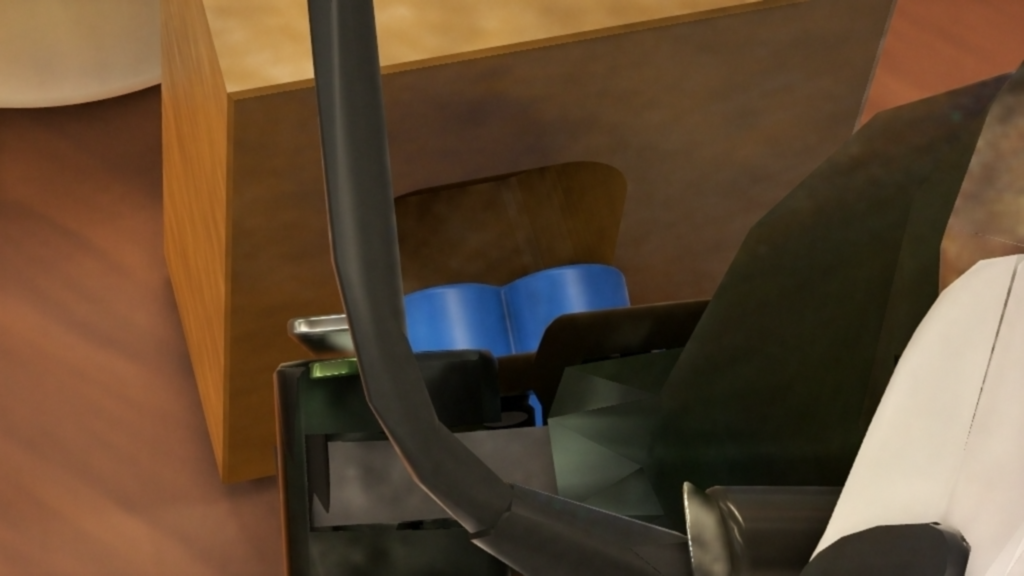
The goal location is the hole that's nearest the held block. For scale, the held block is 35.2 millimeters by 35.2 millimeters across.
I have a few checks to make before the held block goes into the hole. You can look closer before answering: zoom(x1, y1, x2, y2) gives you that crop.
zoom(210, 26, 760, 576)
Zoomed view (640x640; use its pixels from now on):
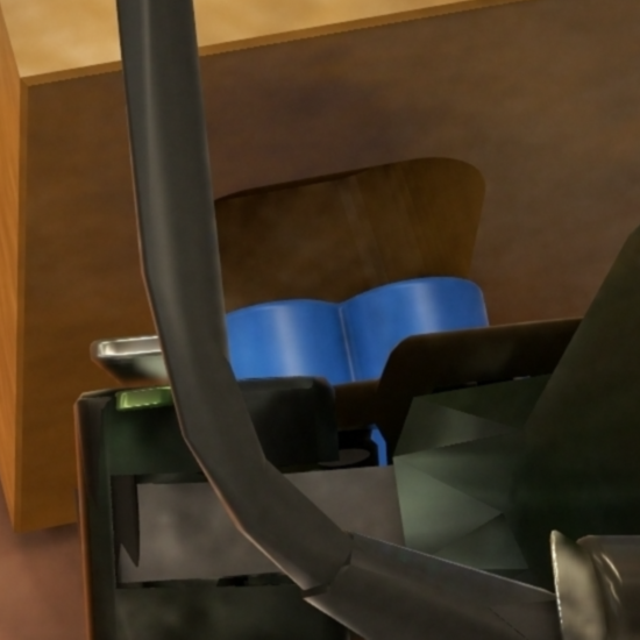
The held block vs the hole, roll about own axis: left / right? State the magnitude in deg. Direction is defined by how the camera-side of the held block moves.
Left, 4 degrees
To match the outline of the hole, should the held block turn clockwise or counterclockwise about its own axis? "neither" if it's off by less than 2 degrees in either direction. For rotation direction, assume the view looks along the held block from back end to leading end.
Clockwise
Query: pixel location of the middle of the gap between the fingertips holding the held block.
[357, 514]
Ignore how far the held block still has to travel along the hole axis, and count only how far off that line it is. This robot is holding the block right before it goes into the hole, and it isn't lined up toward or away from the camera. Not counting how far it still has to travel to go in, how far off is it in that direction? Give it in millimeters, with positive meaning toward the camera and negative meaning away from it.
-2 mm
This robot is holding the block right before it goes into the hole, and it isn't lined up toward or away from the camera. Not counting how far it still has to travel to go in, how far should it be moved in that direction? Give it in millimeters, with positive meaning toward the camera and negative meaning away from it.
+2 mm
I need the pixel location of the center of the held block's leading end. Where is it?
[333, 335]
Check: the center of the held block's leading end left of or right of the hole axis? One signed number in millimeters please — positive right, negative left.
-1
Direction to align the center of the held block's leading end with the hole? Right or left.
Right
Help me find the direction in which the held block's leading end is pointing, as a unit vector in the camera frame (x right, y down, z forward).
[-0.18, -0.94, 0.30]
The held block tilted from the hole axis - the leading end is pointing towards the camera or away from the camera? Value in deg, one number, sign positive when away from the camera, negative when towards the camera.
-11
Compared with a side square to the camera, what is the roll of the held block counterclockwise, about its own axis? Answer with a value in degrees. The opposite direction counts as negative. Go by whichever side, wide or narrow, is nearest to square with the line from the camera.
-6
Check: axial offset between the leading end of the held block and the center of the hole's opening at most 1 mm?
No
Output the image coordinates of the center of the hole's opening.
[319, 263]
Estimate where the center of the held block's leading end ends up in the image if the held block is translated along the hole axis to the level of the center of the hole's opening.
[314, 272]
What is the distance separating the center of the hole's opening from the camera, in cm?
46.7 cm
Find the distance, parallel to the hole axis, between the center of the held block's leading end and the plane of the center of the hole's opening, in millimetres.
9 mm
